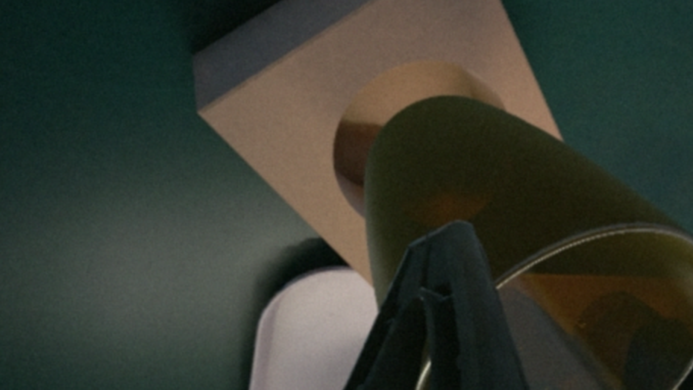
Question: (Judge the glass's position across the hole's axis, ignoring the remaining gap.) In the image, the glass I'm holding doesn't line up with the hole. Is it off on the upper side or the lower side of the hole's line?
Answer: upper
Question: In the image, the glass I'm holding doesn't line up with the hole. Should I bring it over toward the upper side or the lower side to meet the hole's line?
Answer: lower
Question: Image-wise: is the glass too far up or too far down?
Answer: Too far up
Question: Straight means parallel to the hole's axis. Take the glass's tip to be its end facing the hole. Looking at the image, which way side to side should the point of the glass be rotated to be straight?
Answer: Left
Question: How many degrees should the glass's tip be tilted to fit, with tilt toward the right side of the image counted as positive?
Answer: -3°
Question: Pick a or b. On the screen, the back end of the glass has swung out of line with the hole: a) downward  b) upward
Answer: a
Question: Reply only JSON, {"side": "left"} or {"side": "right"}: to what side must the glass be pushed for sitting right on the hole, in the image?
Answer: {"side": "right"}
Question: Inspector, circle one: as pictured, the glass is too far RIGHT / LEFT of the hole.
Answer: Left
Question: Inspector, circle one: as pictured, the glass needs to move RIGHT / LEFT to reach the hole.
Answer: Right
